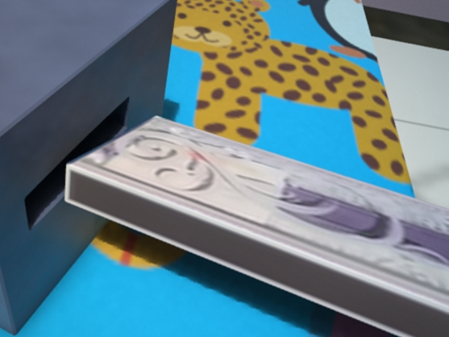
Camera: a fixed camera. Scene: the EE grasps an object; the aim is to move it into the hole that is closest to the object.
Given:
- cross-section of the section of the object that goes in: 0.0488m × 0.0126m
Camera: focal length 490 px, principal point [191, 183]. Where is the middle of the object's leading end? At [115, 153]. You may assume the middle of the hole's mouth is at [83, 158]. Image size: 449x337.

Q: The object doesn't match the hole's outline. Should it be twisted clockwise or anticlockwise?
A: anticlockwise
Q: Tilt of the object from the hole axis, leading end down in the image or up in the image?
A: Down
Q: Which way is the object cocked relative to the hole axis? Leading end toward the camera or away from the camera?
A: Away
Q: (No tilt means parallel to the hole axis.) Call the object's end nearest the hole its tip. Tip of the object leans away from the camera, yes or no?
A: Yes
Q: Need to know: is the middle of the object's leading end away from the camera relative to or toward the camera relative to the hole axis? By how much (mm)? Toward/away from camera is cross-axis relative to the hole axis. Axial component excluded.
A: Away, 5.4 mm
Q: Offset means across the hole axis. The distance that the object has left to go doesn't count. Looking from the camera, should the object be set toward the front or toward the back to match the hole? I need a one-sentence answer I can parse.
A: It should be set toward the front.
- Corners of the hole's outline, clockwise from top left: [23, 197], [129, 94], [127, 129], [29, 232]
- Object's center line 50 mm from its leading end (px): [273, 209]
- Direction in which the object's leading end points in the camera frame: [-0.90, -0.32, 0.30]
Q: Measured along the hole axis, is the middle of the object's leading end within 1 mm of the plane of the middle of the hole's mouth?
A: No
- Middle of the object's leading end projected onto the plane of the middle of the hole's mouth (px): [97, 145]
